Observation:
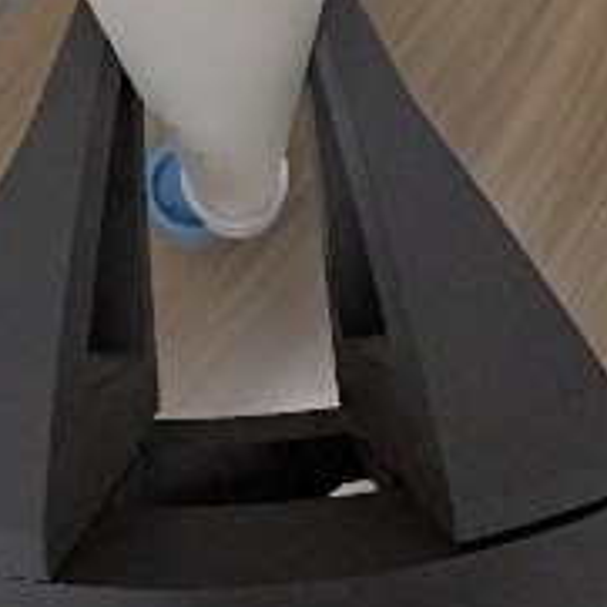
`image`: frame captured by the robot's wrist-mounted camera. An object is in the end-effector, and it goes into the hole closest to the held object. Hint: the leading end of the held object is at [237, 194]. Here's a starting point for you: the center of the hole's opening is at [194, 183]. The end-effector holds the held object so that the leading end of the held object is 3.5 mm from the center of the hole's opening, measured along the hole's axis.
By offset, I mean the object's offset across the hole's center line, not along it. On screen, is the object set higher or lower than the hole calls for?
lower
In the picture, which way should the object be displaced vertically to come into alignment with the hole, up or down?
Up
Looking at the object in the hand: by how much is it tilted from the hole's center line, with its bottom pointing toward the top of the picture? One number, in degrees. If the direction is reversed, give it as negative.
2
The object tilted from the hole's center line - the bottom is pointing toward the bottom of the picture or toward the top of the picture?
Up
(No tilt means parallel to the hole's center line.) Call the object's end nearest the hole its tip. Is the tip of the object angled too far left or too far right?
Too far left
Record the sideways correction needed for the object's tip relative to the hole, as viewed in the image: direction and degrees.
Right, 4°
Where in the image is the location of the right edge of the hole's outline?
[238, 182]
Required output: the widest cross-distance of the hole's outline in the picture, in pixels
88 px
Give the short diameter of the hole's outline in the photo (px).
85 px
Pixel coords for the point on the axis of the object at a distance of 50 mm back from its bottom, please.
[233, 169]
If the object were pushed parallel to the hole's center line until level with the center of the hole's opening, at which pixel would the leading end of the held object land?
[238, 196]
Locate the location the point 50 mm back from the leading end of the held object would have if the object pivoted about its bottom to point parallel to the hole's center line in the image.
[220, 163]
